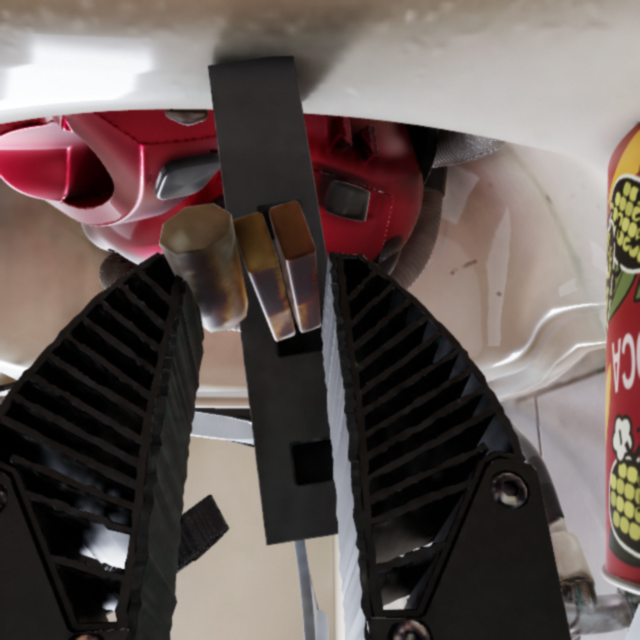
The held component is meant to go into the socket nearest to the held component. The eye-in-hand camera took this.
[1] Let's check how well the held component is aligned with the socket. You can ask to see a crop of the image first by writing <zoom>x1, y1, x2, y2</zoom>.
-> <zoom>230, 230, 360, 360</zoom>
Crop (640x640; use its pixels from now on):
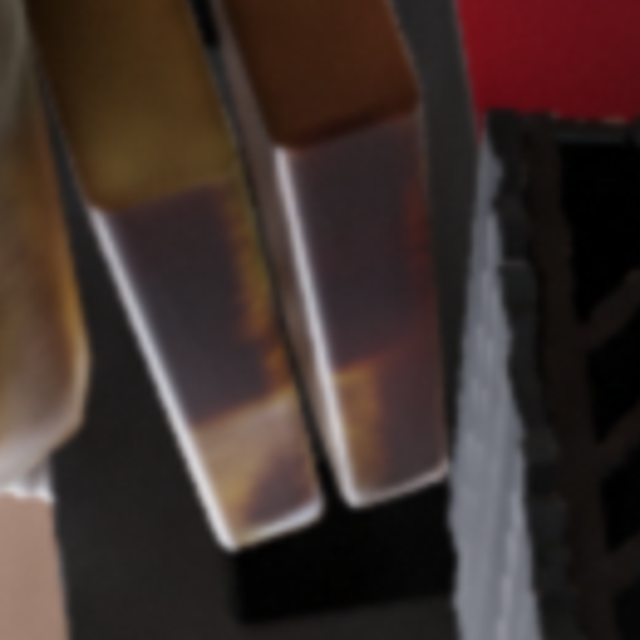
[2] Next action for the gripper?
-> Turn the held component 10° clockwise, as seen from its tail end. Then slide it straight in.
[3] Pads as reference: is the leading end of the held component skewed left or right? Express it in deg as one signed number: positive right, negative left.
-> +4
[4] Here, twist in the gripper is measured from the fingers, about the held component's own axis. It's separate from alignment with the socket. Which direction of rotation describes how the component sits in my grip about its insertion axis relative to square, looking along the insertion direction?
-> Counterclockwise
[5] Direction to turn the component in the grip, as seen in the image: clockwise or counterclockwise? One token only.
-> clockwise
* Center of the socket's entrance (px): (335, 511)
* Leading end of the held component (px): (307, 426)
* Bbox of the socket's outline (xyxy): [204, 396, 469, 627]
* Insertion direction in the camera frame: [0.03, 0.26, 0.96]
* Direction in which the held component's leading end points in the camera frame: [0.01, 0.25, 0.97]
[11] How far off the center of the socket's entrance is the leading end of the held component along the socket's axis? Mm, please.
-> Unclear when looking along the axis: roughly 8 to 26 mm. A side view would help.
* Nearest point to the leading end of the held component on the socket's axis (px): (312, 424)
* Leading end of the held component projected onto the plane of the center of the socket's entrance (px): (331, 513)
